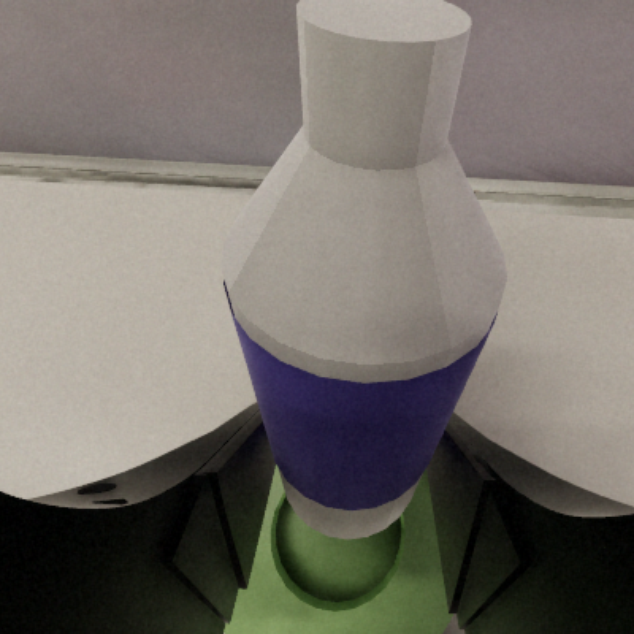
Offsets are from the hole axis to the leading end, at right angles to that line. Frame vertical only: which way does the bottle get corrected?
Toward the bottom
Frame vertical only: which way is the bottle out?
Toward the top
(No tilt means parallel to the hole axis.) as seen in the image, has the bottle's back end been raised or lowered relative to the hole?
it's been raised.
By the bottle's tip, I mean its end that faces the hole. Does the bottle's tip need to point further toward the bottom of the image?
No
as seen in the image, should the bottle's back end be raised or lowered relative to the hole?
it should be lowered.
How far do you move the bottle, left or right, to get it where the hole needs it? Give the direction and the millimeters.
4.3 mm left
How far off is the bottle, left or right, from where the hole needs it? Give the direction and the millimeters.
4.3 mm right
